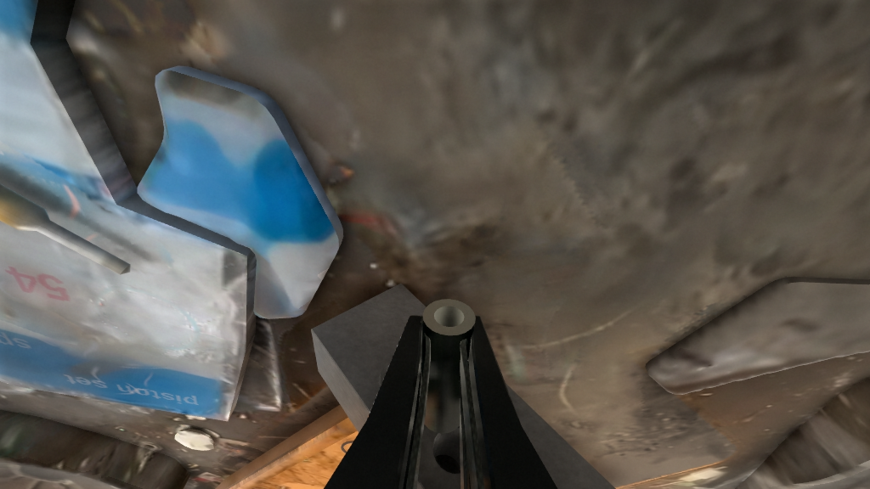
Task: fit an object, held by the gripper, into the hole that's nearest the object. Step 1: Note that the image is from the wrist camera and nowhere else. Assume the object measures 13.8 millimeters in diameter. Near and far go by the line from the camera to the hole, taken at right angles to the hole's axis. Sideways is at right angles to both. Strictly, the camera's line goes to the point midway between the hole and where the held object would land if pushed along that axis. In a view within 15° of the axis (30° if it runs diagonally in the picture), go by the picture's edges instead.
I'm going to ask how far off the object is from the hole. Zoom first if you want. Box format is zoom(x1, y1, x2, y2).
zoom(250, 219, 520, 489)
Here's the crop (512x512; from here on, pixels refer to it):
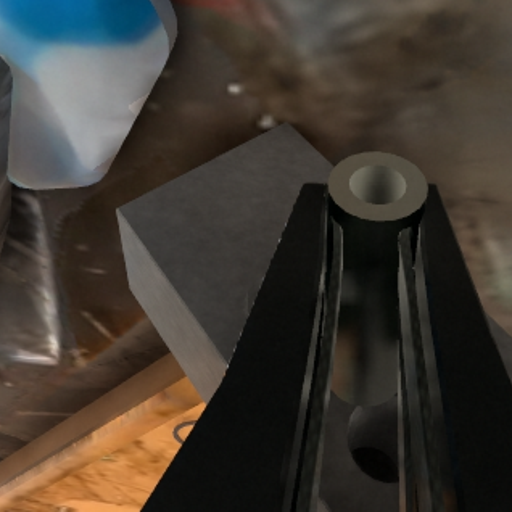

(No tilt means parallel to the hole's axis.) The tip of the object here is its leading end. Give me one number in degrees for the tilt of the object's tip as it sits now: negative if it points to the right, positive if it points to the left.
-7°

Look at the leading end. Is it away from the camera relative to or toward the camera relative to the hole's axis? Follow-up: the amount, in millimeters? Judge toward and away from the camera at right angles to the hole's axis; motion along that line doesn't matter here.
away, 3.0 mm

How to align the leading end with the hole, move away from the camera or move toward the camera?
toward

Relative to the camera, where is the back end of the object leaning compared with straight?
Away from the camera

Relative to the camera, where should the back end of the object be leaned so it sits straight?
Toward the camera
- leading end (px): (364, 366)
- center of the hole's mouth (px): (387, 436)
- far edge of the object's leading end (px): (376, 333)
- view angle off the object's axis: 33°
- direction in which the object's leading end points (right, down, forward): [-0.03, 0.86, 0.51]
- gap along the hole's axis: 14.4 mm
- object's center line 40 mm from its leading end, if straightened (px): (403, 225)
